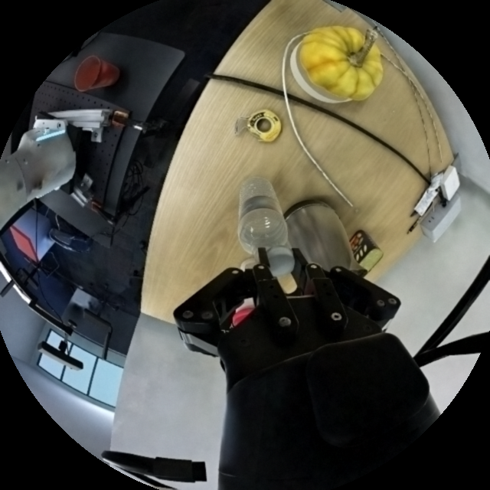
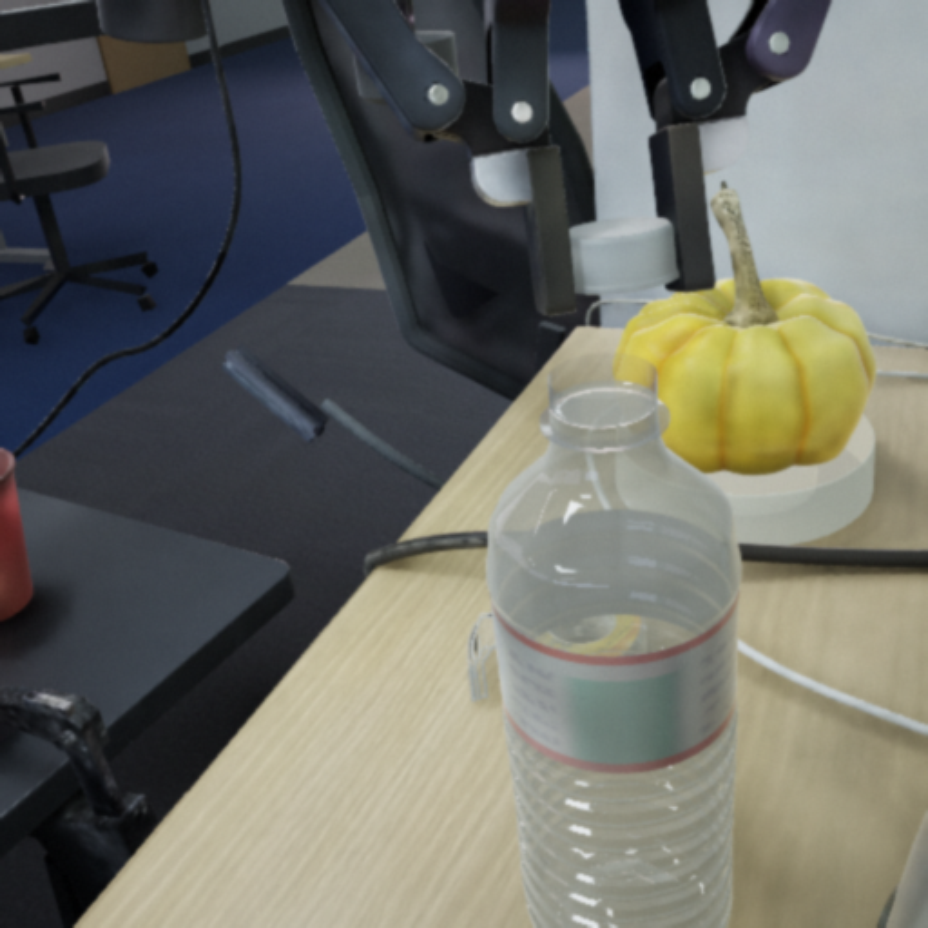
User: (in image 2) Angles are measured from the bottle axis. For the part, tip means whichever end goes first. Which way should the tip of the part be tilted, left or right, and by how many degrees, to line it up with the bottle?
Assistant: Left, 2 degrees
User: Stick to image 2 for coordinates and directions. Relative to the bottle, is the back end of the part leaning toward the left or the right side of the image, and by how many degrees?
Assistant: Toward the left side, 2 degrees
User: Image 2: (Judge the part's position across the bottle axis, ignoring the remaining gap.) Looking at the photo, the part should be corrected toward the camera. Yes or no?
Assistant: Yes
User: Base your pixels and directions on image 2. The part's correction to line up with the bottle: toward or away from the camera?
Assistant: Toward
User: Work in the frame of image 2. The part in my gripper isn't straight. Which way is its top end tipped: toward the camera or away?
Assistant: Away from the camera.
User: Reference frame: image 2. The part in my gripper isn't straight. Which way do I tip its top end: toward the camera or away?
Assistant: Toward the camera.
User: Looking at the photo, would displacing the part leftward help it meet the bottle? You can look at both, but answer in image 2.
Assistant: Yes
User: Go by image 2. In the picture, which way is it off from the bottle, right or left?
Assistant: right
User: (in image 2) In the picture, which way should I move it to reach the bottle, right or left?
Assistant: left
